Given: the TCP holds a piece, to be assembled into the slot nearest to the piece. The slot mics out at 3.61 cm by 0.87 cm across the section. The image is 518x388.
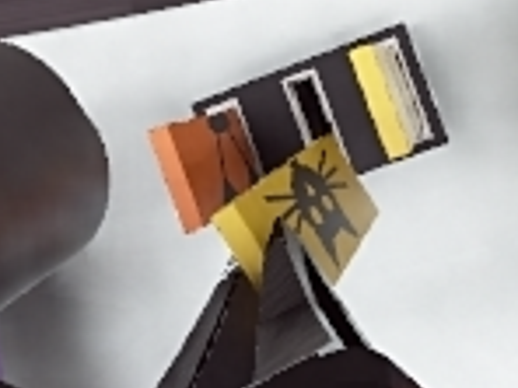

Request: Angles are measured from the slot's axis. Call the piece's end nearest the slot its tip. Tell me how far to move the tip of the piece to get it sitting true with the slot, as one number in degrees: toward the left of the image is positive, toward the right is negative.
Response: 4.8°
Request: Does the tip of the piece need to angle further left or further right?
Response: Further left
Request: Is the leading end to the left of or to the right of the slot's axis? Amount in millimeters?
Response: Right, 15 mm
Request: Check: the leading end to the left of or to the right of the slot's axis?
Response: Right
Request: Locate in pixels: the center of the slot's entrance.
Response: (316, 123)
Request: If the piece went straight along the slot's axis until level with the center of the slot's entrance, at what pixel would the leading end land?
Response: (355, 167)
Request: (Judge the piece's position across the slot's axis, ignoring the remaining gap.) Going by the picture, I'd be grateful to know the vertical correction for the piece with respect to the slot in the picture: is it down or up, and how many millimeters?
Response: Up, 17 mm
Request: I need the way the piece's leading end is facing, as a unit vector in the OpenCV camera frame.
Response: [0.23, -0.10, 0.97]
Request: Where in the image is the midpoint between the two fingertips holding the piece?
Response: (278, 241)
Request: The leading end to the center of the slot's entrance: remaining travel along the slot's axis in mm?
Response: Hard to tell when looking along the axis: probably 8 to 36 mm. A side view would help.
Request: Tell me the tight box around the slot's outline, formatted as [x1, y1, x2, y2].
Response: [287, 73, 345, 172]
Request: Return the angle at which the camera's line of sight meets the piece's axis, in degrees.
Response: 19.0°
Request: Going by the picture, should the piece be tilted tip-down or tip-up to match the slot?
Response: tip-down
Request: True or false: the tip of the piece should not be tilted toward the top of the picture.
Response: True
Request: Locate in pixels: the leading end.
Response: (347, 177)
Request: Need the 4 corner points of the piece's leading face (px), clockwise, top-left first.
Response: (314, 141), (330, 132), (380, 212), (364, 221)
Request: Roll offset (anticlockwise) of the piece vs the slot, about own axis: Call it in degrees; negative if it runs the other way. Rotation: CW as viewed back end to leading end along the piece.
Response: +11.2
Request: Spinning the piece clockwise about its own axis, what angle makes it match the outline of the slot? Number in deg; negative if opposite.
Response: +11.2
